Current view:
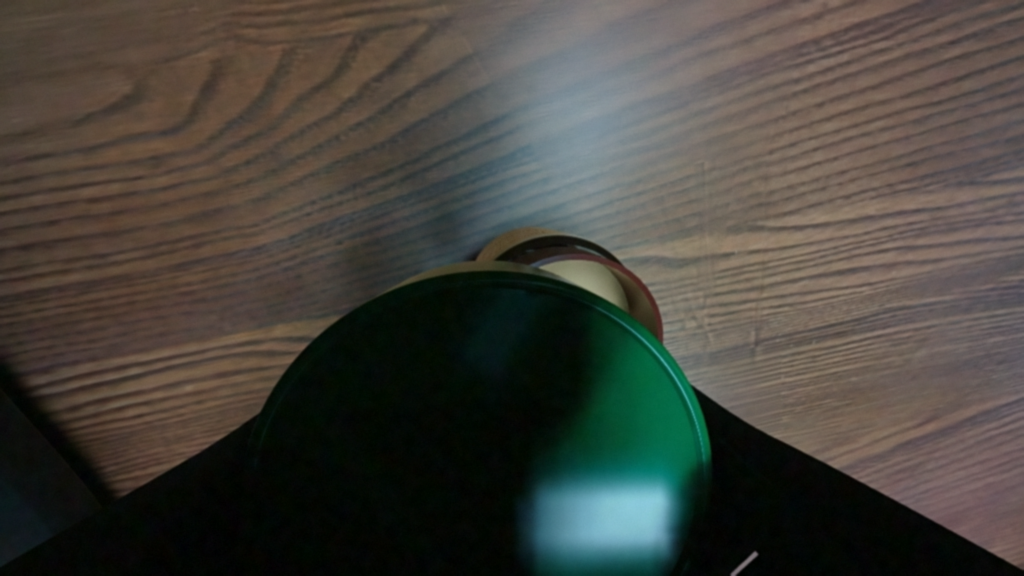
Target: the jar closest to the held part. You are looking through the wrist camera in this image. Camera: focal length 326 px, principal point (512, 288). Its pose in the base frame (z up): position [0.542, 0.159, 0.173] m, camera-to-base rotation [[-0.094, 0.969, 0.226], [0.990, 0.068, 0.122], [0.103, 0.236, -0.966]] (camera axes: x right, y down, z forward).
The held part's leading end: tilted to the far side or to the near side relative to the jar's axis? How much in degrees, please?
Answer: Far side, 7°
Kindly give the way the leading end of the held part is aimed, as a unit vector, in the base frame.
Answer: [0.11, 0.03, -0.99]
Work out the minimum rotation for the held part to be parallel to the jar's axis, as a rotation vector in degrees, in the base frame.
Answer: [-2, 7, 0]
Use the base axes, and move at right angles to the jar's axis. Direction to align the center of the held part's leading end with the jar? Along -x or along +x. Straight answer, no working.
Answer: -x
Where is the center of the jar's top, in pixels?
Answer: (570, 350)
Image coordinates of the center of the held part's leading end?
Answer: (488, 425)
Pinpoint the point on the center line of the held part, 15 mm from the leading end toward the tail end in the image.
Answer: (490, 478)
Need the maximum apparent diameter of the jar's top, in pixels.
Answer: 196 px
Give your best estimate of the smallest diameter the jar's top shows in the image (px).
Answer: 176 px
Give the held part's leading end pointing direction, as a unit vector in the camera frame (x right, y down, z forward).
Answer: [-0.09, -0.12, 0.99]
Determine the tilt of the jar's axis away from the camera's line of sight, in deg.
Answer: 29°
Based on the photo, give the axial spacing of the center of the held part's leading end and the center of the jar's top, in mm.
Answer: 32.4 mm
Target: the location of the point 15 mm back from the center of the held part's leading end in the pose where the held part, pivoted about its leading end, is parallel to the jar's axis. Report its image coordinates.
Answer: (491, 488)
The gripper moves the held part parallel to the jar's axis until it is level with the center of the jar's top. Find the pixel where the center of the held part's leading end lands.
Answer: (484, 354)
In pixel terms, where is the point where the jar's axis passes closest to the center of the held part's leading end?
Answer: (613, 417)
